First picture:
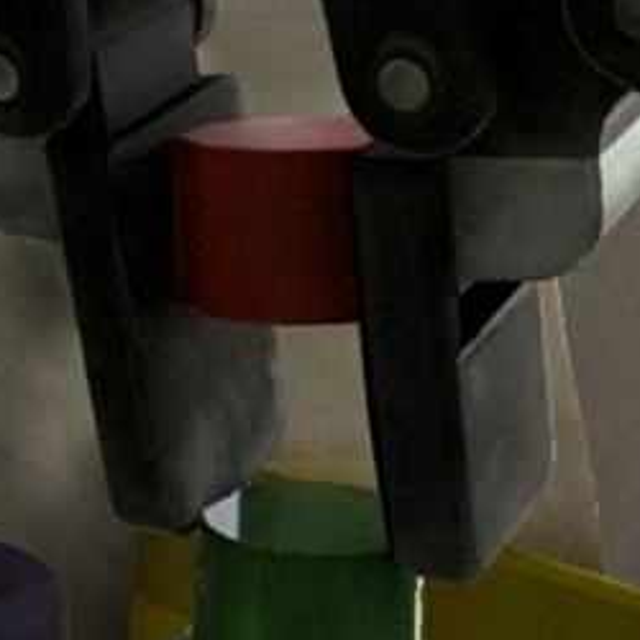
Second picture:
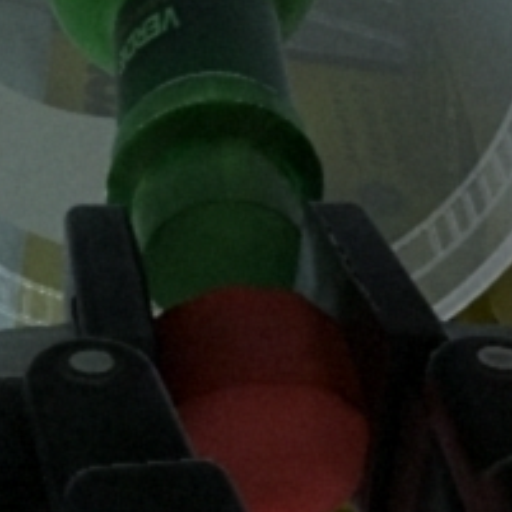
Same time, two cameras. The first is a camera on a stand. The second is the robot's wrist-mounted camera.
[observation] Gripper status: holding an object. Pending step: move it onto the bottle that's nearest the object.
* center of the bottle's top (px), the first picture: (312, 515)
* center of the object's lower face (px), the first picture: (315, 296)
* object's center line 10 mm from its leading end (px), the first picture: (312, 181)
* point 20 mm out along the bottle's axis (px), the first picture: (324, 299)
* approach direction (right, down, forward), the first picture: [-0.04, 0.98, 0.21]
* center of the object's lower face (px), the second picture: (235, 368)
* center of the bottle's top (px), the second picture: (223, 268)
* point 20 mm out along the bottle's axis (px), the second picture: (237, 382)
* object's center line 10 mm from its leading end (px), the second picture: (250, 433)
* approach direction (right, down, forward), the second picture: [0.05, -0.60, 0.80]
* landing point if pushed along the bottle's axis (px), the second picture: (221, 248)
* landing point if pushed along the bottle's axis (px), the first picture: (302, 526)
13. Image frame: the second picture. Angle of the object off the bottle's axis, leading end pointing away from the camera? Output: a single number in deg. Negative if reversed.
0
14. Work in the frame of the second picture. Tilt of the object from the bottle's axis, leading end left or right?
left
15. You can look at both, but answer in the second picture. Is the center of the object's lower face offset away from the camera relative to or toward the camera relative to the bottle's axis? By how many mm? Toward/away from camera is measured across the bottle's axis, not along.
toward, 3.1 mm
